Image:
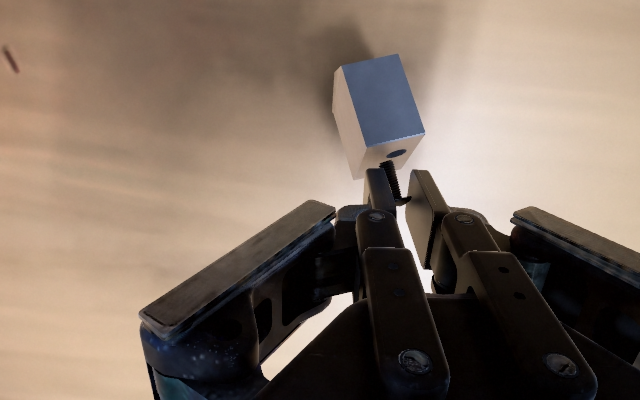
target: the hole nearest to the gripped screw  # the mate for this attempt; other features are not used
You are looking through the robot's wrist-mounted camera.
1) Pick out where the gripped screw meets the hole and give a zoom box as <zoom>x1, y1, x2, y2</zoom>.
<zoom>340, 120, 440, 220</zoom>
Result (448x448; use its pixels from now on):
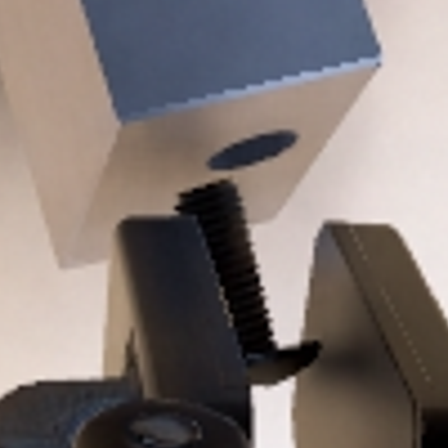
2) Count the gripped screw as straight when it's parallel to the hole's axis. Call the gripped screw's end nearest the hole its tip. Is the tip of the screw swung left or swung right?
It's swung right.
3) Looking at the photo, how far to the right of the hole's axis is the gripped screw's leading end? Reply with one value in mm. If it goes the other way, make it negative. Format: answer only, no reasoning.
-5.0
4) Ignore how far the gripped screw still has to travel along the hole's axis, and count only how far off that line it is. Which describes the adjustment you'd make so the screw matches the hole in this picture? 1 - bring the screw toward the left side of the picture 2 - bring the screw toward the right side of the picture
2
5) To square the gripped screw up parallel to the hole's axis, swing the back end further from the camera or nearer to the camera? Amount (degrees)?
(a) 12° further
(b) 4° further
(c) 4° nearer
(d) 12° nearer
d
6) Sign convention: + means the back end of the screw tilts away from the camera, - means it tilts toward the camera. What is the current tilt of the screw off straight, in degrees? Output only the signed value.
+12
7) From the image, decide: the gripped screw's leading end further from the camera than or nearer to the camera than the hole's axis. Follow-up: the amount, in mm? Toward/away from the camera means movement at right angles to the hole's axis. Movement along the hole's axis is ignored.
Nearer, 5.4 mm
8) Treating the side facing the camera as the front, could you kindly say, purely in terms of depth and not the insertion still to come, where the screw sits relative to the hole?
In front of it
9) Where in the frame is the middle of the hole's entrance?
(252, 151)
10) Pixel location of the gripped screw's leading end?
(203, 184)
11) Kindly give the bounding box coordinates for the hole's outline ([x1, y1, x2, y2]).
[206, 131, 298, 170]
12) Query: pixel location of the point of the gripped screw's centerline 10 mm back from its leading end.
(230, 295)
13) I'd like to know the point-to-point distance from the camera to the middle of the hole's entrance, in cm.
17.9 cm
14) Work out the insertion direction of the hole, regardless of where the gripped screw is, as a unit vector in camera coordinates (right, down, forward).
[-0.26, -0.94, 0.23]
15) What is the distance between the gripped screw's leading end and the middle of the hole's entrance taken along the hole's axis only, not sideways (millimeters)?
3.1 mm
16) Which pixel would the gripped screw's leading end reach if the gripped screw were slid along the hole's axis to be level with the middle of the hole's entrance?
(193, 152)
